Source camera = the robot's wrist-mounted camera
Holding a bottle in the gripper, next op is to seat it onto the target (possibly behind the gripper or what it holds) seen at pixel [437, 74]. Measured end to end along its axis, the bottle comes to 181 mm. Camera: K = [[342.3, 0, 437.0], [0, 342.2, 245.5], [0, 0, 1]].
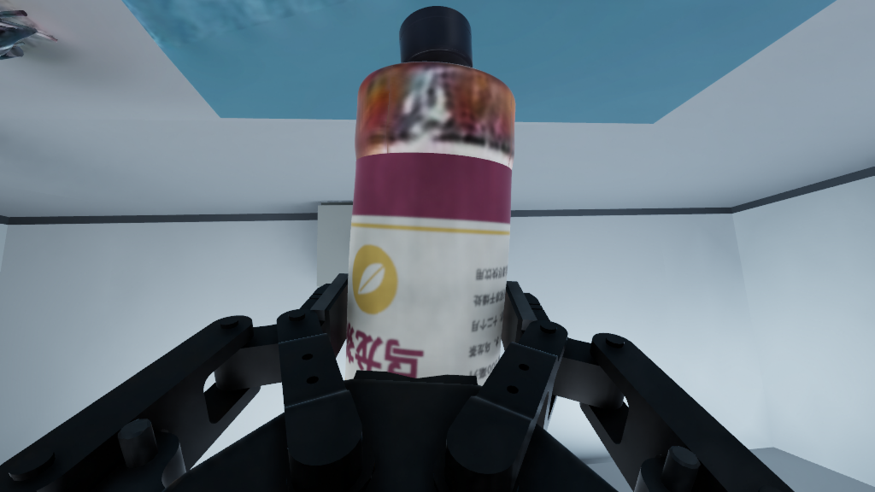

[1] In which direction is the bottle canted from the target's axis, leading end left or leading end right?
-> Right

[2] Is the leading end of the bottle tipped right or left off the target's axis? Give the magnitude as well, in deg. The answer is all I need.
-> 6 deg right

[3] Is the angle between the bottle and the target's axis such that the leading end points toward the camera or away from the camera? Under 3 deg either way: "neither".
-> Toward

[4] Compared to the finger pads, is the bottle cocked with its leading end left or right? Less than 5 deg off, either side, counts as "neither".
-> neither

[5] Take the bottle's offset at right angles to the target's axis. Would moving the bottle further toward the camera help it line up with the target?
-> No

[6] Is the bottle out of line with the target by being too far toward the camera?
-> Yes

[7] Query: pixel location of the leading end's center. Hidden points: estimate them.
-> [437, 92]

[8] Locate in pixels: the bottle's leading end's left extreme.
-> [365, 88]

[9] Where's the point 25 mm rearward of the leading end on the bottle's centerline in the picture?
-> [433, 154]

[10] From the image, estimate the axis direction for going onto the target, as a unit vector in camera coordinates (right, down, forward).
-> [-0.04, -0.99, 0.16]

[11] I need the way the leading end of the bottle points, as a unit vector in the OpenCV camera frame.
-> [0.06, -1.00, -0.06]

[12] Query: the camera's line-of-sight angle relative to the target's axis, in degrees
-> 55

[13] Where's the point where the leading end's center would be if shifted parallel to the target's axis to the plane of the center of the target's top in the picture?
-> [436, 70]
